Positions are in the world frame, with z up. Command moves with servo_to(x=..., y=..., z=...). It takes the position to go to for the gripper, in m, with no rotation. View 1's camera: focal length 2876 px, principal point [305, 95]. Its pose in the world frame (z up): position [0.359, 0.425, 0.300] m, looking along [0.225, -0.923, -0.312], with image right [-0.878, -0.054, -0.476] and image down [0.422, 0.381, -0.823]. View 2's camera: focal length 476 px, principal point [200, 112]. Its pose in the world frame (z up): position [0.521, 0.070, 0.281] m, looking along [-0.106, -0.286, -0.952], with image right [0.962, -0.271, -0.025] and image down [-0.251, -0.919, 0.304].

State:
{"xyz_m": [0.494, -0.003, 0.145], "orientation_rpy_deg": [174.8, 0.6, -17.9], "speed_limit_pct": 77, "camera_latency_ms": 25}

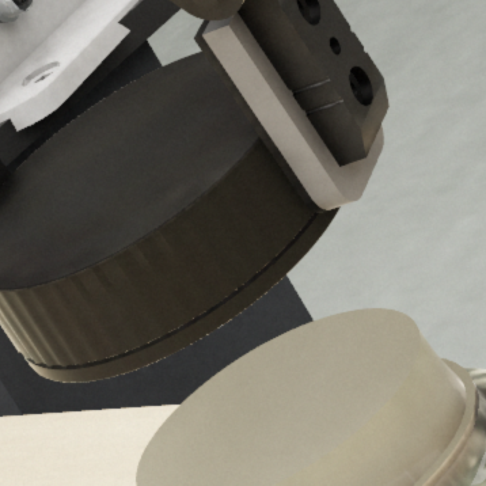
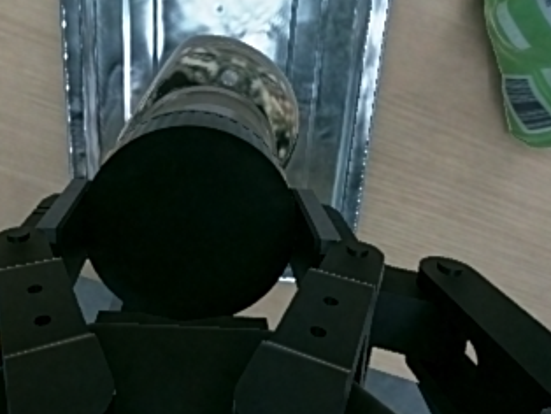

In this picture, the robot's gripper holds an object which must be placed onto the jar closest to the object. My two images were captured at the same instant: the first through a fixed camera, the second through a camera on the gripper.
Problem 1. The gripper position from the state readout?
[0.494, -0.003, 0.145]
